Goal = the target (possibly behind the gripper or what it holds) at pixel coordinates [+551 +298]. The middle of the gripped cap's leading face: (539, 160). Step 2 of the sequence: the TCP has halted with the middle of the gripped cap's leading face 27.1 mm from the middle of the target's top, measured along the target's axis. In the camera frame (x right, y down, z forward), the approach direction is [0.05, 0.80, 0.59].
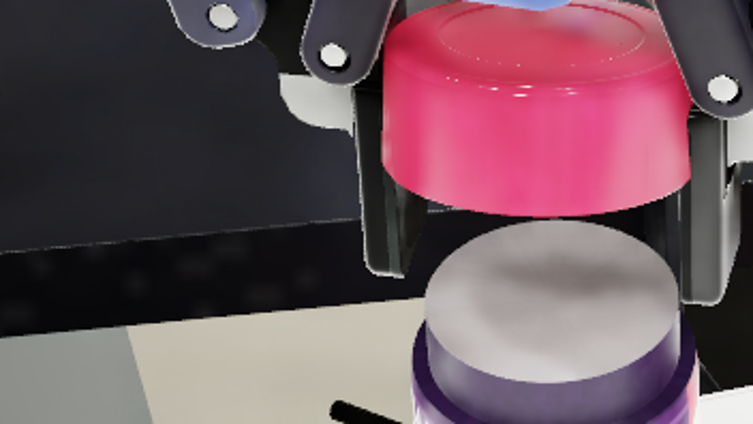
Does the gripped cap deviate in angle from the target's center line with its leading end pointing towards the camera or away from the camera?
Towards

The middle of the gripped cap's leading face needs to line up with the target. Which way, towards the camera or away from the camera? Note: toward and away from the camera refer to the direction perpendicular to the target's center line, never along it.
Towards

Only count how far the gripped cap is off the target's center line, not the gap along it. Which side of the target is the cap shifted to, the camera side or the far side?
The far side, 2.0 mm.

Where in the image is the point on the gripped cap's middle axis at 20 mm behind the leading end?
(541, 41)

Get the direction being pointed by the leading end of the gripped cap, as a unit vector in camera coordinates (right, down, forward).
[0.00, 0.94, 0.34]

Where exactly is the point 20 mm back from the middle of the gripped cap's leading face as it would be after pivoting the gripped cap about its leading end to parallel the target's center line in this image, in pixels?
(535, 57)

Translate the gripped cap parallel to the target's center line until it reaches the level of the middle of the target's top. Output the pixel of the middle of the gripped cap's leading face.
(545, 291)
